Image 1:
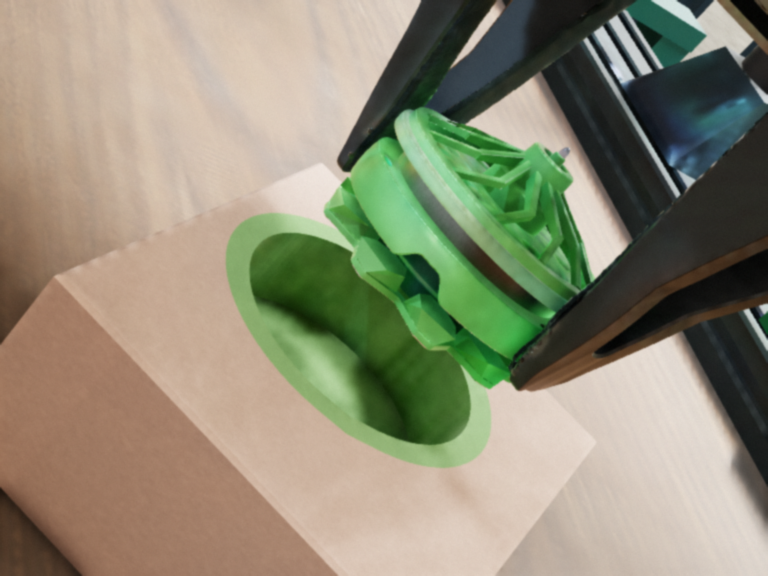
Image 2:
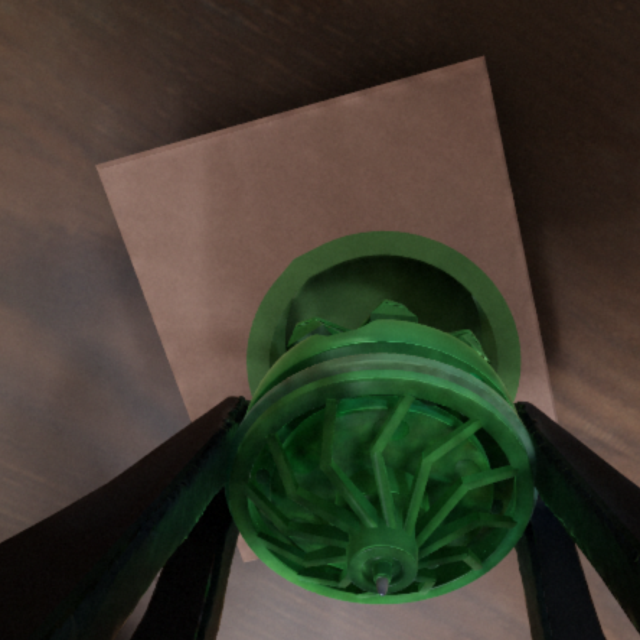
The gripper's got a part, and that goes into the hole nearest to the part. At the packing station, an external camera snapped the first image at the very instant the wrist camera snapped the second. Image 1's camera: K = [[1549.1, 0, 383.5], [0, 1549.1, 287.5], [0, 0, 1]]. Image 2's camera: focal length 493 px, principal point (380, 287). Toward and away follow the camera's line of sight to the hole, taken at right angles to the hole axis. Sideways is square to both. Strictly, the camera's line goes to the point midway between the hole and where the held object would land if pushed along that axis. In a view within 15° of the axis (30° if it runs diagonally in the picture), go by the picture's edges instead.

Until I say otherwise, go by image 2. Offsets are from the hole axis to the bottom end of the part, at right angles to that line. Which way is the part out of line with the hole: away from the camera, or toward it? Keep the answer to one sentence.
It is out of line away from the camera.
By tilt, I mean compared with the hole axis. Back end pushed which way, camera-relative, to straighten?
Toward the camera.
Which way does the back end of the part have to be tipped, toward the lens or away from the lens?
Toward the lens
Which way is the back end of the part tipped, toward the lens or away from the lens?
Away from the lens
